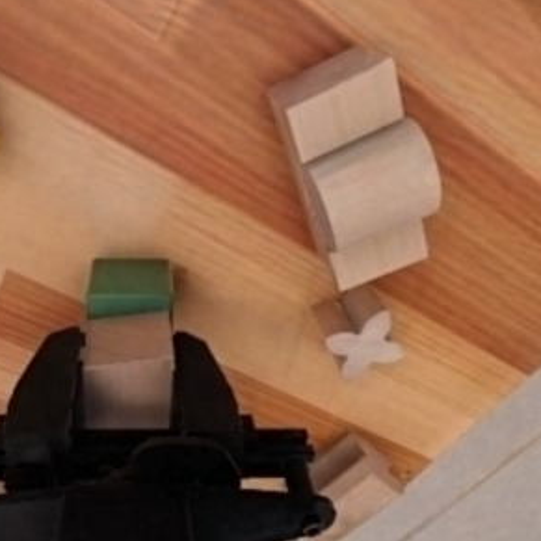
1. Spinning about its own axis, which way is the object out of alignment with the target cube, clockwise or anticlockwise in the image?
It's out anticlockwise.
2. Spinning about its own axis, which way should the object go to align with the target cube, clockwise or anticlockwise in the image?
It should go clockwise.
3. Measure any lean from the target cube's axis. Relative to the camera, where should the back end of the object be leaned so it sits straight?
Away from the camera
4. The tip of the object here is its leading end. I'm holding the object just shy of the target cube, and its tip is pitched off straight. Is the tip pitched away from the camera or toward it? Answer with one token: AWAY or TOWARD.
AWAY
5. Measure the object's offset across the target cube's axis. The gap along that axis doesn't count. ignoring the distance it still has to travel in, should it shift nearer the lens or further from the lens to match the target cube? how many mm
nearer the lens, 6 mm
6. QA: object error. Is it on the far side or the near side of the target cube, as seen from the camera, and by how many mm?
Far side, 6 mm
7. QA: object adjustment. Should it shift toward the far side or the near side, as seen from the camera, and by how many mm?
Near side, 6 mm
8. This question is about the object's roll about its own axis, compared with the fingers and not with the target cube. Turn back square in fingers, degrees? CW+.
+9°
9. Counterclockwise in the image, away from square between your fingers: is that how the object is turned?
Yes
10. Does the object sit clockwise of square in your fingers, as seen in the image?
No
